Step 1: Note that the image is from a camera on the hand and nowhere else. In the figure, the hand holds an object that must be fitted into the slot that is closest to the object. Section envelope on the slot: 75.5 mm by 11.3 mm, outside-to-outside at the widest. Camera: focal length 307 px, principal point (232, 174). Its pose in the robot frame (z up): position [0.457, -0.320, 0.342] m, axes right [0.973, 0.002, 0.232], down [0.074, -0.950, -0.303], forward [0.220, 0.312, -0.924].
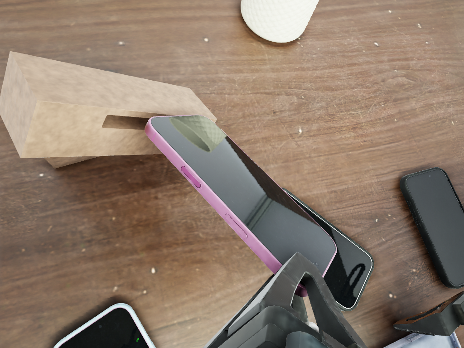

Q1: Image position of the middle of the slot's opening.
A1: (149, 124)
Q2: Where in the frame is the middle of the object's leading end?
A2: (175, 118)
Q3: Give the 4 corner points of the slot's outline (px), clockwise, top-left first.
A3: (106, 114), (188, 121), (182, 131), (101, 127)
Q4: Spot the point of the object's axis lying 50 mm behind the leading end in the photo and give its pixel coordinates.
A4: (220, 164)
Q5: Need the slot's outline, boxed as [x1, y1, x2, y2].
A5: [101, 114, 188, 131]
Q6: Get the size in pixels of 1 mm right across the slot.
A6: 1.3
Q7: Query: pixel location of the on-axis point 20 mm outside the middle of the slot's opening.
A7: (162, 141)
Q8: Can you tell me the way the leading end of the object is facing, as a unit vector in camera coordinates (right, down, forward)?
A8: [-0.68, -0.69, 0.25]
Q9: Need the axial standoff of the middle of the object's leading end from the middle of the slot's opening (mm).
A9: 13 mm
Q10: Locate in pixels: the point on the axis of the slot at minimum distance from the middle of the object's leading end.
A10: (158, 135)
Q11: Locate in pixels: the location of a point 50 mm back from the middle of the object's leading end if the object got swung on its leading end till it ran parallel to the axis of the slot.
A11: (213, 165)
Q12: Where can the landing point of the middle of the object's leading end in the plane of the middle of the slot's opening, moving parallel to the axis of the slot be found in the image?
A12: (166, 107)
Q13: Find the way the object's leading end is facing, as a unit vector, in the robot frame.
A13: [-0.65, 0.74, -0.18]
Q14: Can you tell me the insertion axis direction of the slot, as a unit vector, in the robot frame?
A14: [-0.54, 0.79, -0.27]
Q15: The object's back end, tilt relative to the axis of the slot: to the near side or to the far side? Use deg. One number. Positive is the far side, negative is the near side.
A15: 7
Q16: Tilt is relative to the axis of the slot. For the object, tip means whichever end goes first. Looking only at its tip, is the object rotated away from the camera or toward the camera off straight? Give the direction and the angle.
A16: Toward the camera, 7°
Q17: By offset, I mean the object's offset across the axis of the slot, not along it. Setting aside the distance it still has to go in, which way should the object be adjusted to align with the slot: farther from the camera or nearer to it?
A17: Farther
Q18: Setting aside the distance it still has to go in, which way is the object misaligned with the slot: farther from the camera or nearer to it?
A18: Nearer
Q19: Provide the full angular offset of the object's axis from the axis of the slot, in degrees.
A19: 9°
